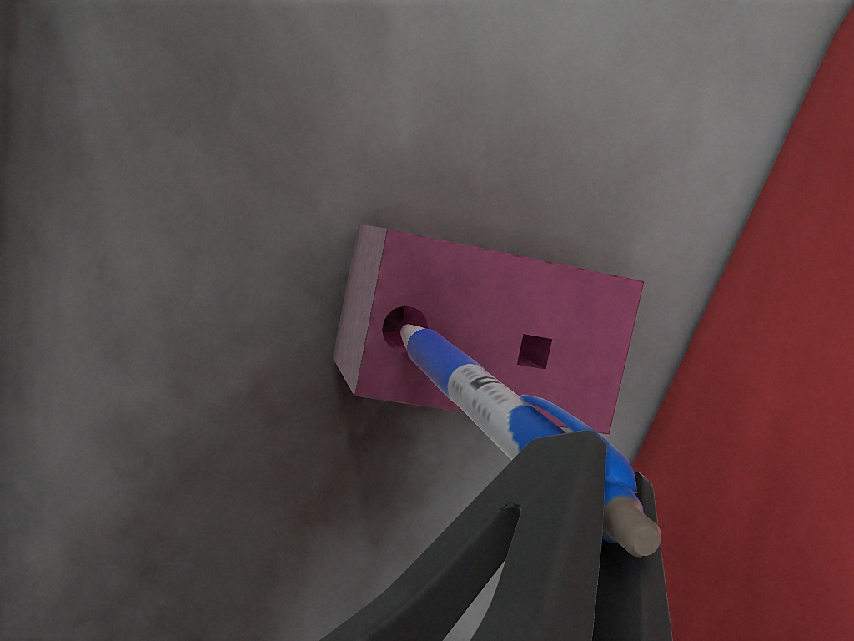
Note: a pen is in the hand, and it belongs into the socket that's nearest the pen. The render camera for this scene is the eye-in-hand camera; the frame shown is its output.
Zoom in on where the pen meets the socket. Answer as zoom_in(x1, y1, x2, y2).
zoom_in(360, 280, 460, 380)
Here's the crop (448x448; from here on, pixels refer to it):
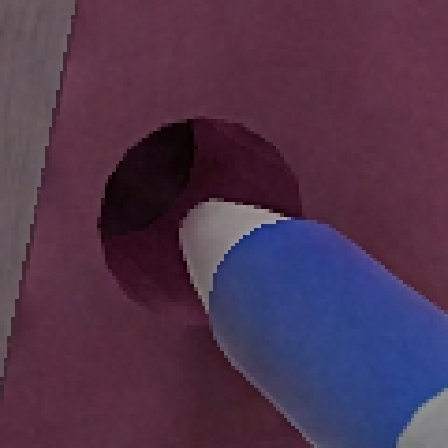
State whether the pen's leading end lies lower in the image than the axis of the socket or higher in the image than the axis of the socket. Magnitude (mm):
0.1 mm lower
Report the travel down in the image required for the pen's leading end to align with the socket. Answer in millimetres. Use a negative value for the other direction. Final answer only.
-0.1
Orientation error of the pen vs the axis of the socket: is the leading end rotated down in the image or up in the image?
up
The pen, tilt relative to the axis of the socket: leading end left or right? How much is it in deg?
2° left
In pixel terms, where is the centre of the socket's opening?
[201, 221]
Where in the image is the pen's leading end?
[211, 231]
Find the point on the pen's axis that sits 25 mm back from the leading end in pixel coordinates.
[307, 314]
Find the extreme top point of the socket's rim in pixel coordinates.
[201, 116]
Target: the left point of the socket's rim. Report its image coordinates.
[97, 225]
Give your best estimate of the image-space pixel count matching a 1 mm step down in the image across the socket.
14.9
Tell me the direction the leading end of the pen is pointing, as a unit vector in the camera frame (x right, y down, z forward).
[-0.25, -0.18, 0.95]
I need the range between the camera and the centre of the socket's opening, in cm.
23.8 cm
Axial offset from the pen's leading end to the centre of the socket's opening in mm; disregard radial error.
Unclear from nearly end-on: about 0 to 21 mm. A side view would help.
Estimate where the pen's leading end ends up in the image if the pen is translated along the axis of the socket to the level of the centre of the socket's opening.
[200, 223]
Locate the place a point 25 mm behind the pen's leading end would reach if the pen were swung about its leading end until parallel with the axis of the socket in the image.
[293, 296]
